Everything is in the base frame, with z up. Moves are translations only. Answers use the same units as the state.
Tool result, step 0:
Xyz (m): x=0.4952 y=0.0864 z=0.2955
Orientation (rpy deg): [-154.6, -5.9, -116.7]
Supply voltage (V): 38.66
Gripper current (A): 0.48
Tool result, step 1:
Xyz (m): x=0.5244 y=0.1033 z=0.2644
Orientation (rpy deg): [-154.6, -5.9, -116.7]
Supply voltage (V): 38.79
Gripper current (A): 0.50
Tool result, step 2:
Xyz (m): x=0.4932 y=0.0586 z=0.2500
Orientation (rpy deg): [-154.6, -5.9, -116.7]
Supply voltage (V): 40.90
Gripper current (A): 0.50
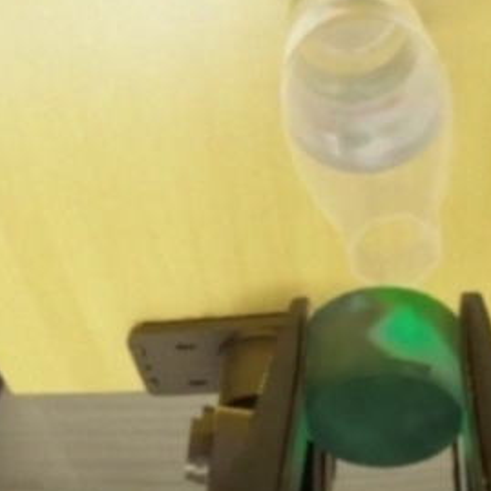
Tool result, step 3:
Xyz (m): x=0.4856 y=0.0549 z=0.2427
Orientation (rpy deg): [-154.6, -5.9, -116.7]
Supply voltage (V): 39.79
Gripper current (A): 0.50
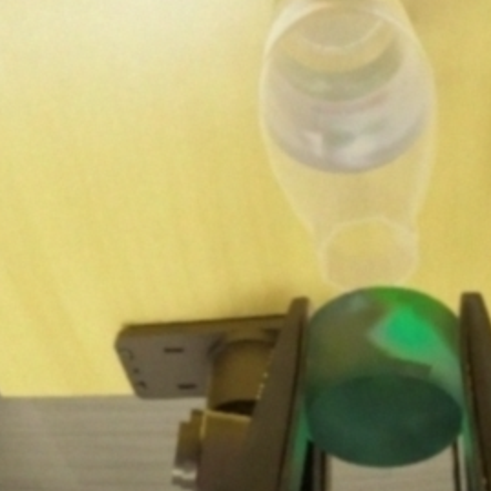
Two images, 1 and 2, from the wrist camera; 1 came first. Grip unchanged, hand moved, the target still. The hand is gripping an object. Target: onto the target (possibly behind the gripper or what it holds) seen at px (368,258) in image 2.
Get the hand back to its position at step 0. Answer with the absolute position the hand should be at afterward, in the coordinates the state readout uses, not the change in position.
x=0.4952 y=0.0864 z=0.2955

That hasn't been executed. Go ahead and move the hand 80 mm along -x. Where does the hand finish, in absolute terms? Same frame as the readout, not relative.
x=0.4056 y=0.0549 z=0.2427

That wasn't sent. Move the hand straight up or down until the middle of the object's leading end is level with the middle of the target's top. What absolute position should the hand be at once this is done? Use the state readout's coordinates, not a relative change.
x=0.4856 y=0.0549 z=0.2102
